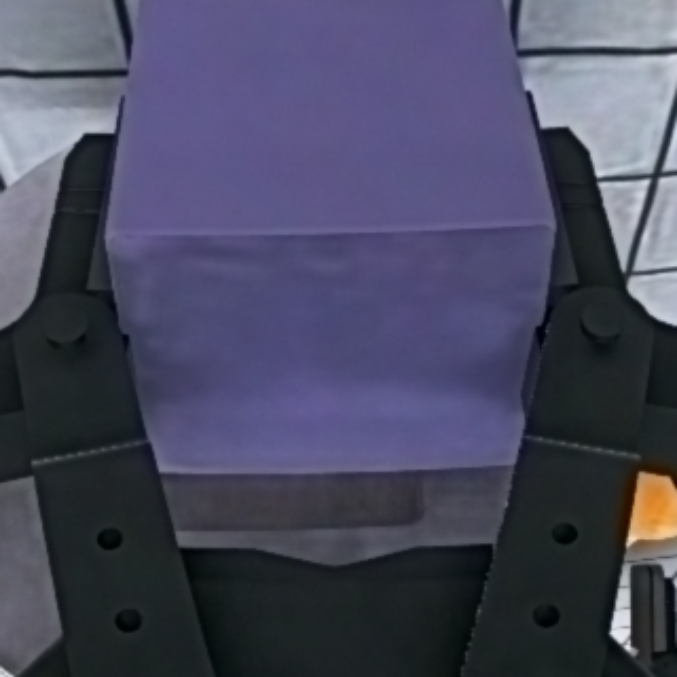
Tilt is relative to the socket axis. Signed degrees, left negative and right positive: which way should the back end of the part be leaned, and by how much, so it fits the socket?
-5°
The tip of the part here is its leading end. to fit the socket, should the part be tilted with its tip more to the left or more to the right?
right
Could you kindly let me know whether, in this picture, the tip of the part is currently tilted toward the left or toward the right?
The tip is tilted toward the left.
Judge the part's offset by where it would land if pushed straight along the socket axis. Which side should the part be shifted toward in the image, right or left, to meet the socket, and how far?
Left, 13.5 mm
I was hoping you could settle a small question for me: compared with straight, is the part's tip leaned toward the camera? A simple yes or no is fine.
Yes
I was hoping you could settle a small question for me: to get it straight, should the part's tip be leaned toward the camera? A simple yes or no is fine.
No
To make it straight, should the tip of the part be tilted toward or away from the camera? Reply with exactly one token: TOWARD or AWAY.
AWAY
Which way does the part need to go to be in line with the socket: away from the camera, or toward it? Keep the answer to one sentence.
It needs to go away from the camera.
